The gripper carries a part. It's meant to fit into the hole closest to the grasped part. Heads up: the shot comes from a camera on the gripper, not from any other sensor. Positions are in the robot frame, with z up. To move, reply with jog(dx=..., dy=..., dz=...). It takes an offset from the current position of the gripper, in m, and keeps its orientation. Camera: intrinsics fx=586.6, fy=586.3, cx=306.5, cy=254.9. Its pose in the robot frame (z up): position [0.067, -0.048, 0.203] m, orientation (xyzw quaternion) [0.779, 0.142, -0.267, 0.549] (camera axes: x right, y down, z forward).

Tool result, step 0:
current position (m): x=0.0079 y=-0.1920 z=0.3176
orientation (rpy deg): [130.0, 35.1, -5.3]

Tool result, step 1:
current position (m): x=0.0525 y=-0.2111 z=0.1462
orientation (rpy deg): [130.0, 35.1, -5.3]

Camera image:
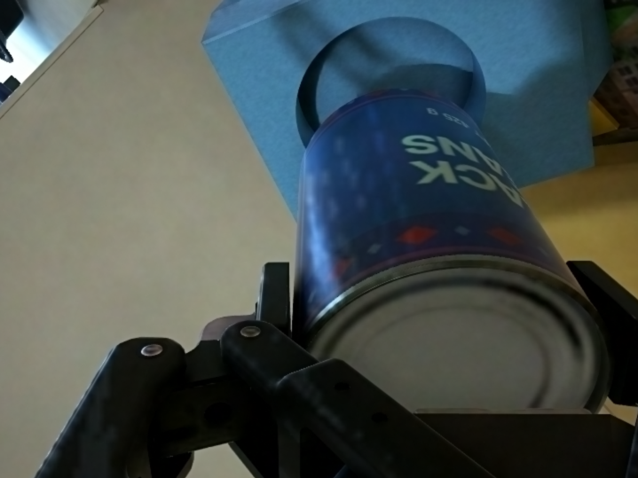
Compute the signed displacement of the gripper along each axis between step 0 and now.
x=0.0446 y=-0.0191 z=-0.1714
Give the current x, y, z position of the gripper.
x=0.0525 y=-0.2111 z=0.1462
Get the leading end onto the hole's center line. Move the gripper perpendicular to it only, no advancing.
jog(dx=-0.0027, dy=0.0120, dz=-0.0058)
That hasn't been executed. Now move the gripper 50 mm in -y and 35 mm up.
jog(dx=0.0000, dy=-0.0500, dz=0.0350)
